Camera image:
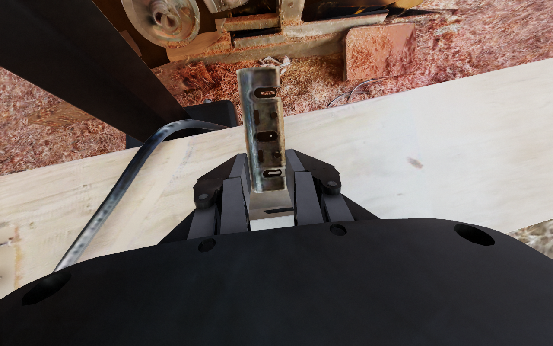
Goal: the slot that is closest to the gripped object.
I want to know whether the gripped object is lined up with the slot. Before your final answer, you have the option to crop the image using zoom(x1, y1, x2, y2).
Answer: zoom(170, 40, 380, 250)
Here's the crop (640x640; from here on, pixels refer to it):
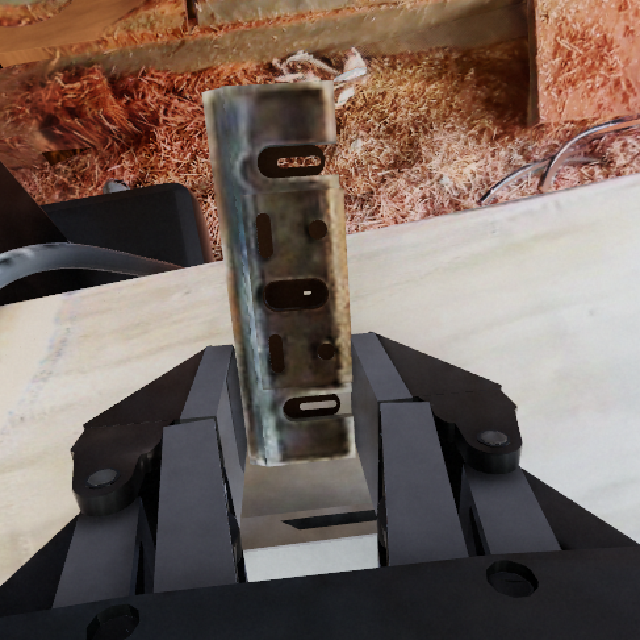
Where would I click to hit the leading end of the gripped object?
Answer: (302, 460)
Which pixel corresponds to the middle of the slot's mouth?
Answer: (336, 519)
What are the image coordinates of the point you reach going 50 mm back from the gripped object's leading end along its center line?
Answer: (283, 251)
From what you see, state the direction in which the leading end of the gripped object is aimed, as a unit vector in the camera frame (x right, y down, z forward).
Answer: [0.07, 0.95, 0.31]
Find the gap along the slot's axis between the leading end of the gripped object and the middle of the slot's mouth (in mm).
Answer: 16.6 mm
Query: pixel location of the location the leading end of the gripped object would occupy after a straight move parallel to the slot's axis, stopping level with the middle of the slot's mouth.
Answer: (308, 518)
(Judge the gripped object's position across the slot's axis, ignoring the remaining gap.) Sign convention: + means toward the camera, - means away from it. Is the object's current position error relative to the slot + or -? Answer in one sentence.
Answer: The error is -.
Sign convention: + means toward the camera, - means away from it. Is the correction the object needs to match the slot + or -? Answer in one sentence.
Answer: The correction is +.
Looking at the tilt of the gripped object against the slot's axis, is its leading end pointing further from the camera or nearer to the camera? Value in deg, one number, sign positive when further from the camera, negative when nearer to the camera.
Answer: -1
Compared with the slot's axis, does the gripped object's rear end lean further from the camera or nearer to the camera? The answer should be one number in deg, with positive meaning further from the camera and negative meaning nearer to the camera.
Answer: 1
